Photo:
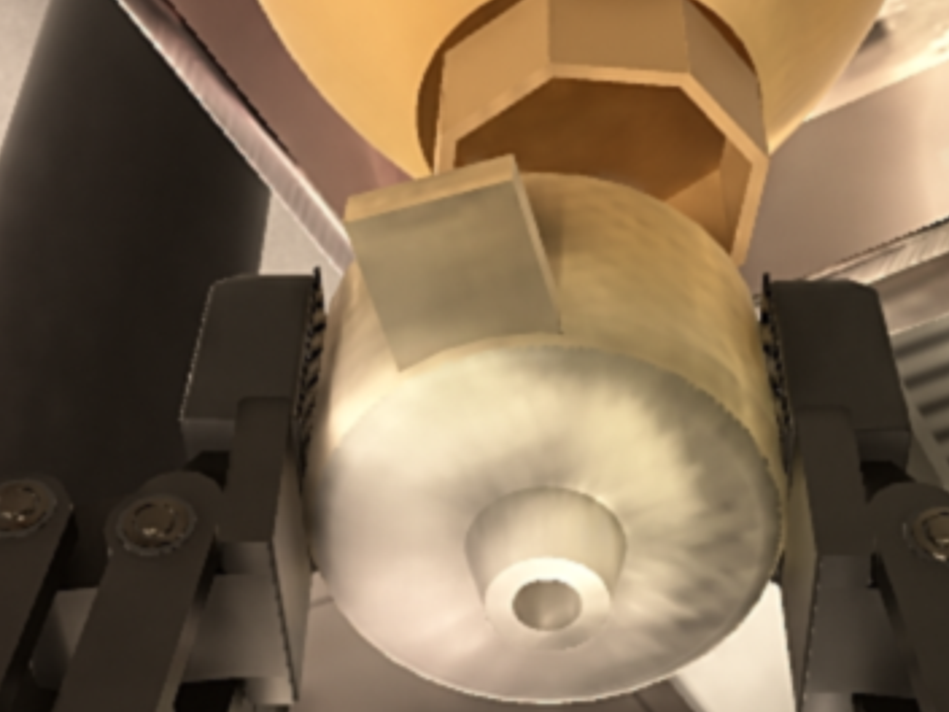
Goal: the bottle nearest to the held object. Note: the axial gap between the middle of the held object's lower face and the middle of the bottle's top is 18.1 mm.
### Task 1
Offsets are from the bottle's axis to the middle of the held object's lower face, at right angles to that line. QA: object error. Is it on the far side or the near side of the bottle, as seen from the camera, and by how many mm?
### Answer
Far side, 2 mm
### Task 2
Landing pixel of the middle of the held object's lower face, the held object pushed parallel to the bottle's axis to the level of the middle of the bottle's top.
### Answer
x=537, y=218
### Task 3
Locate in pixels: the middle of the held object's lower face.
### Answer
x=539, y=355
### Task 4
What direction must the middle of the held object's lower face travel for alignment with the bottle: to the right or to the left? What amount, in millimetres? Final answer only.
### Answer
5 mm right
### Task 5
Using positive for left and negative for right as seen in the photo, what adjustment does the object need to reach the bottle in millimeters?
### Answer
-5 mm
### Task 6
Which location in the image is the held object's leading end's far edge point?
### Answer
x=547, y=520
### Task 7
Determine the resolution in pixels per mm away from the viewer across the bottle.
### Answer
8.6
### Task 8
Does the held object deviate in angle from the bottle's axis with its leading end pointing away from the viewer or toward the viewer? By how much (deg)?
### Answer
8 deg away
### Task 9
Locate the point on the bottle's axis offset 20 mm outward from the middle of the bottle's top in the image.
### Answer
x=603, y=352
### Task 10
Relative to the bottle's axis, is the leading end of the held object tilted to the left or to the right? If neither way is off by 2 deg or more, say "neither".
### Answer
neither
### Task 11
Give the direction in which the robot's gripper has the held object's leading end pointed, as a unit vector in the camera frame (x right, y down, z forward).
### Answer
[0.05, -0.57, 0.82]
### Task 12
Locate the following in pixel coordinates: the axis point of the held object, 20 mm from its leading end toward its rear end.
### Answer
x=545, y=509
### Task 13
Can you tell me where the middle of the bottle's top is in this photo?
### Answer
x=595, y=200
